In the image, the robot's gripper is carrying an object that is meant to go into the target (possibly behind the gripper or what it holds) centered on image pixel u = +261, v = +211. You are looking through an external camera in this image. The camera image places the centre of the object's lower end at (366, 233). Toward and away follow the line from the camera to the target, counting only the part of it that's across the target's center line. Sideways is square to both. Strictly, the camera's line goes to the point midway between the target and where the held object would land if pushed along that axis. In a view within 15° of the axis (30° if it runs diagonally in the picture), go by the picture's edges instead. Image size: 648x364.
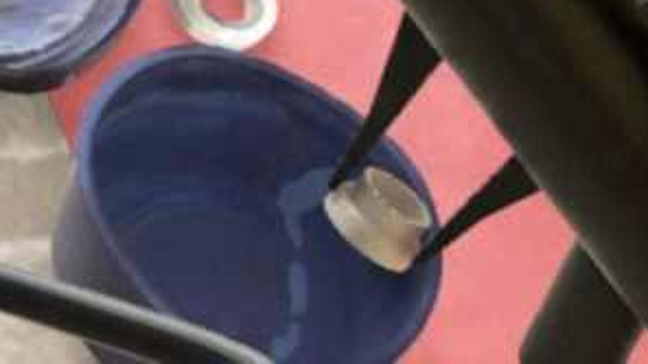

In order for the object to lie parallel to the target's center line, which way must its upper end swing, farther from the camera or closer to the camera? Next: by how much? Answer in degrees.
closer, 30°
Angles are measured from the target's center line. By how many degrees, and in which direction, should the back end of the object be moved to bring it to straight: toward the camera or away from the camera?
30°, toward the camera
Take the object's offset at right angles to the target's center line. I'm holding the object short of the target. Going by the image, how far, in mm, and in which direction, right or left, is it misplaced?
33.7 mm, right
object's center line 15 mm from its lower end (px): (392, 203)
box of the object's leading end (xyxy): [324, 195, 408, 271]
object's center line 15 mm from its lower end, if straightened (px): (384, 211)
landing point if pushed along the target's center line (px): (342, 262)
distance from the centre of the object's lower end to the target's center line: 34.2 mm
